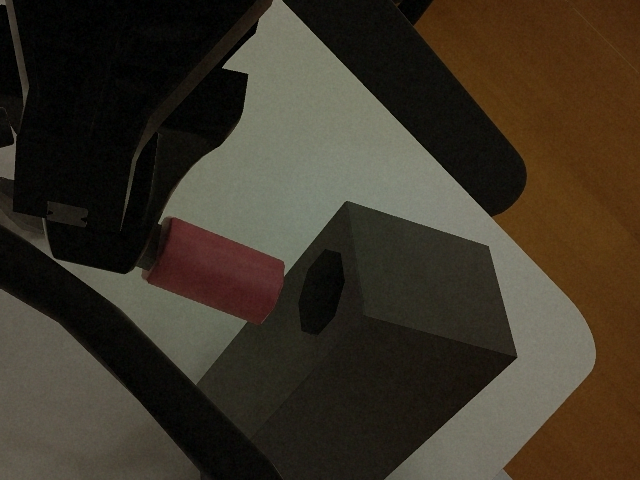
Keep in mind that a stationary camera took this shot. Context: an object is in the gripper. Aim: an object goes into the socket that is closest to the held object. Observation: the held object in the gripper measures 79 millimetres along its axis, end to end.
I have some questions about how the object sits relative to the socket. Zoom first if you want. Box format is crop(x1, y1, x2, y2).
crop(110, 140, 430, 460)
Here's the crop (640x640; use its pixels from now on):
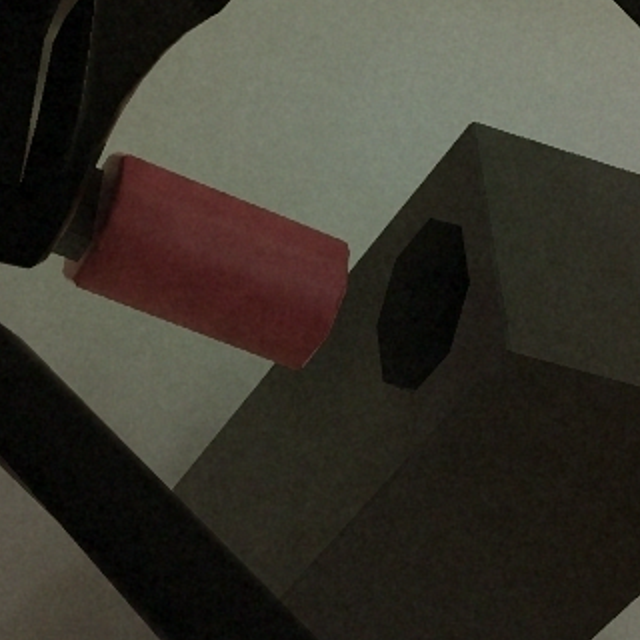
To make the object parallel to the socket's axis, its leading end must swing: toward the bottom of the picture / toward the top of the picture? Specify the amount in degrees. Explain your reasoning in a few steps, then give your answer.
Leading end at (319, 305)
30 mm back along its center line: (123, 228)
If it were straight, that would be at (123, 251)
The difference has a component of 22.2 px toward the top of the picture
At about 7.43 px/mm, that's 22.2 / 7.43 = 3.0 mm
Its rear end leans asin(3.0 / 30) = 6° that way, so its leading end points toward the bottom of the picture
Answer: 6 degrees up
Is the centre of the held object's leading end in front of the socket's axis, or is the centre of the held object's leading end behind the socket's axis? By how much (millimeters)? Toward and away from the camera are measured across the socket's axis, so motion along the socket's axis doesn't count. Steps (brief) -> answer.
Leading end at (319, 305), socket at (421, 304)
Gap along the axis ≈ 12.0 mm
Pushed straight in, it lands at (394, 325)
Its miss has a component of 20.4 px away from the viewer
Scale that way ≈ 3.17 px/mm
Offset = 20.4 / 3.17 = 6.4 mm
Answer: 6.4 mm behind
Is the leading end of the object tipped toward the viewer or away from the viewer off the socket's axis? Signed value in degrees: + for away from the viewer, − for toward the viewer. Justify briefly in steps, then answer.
If it were straight, the object would be seen about 66° from end-on
It's seen about 72° from end-on
Its rear end leans 72 - 66 = 6° away from the viewer, so its leading end points toward the viewer
Answer: -6
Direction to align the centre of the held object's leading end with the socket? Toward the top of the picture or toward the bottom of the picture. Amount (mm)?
3.8 mm up
